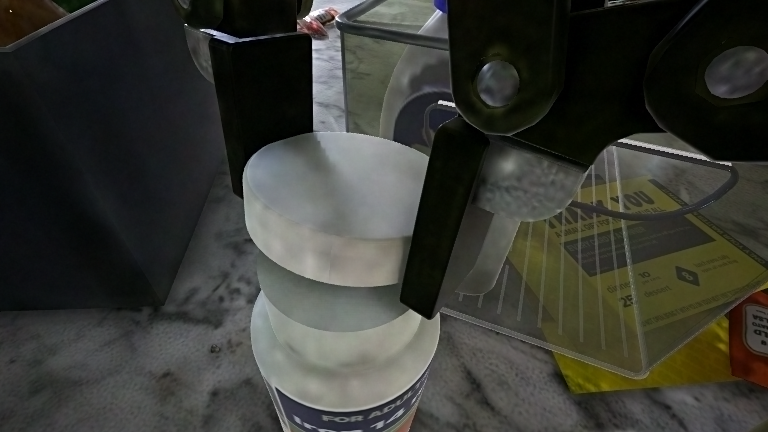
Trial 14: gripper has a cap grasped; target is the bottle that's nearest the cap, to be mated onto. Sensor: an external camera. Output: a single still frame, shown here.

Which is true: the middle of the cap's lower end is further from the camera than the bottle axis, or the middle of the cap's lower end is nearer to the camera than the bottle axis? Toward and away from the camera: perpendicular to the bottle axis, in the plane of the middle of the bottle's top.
further

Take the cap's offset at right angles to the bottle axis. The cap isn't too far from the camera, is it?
Yes, it is.

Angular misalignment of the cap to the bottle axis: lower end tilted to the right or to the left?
left

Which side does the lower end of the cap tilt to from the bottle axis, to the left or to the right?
left

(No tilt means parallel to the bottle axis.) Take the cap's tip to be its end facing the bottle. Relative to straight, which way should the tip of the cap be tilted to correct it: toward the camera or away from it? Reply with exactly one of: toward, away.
away

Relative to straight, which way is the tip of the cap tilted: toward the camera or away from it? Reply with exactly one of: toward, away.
toward

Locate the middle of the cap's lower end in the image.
(352, 214)

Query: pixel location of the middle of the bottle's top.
(346, 252)

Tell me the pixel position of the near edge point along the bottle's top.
(346, 332)

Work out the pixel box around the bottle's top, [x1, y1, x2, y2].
[256, 196, 431, 332]

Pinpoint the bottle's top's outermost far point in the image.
(347, 196)

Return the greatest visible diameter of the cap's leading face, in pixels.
206

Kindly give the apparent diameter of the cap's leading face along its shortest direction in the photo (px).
118

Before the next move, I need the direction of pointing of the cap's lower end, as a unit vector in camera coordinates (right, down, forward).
[-0.16, 0.82, 0.56]

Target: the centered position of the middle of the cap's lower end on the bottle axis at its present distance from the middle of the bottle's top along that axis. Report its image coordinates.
(346, 231)

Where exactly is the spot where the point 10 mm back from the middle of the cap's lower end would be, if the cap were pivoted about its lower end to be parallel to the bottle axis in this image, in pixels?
(352, 180)

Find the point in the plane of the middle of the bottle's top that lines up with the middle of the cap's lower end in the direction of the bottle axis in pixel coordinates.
(351, 235)

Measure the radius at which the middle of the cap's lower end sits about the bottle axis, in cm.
0.56
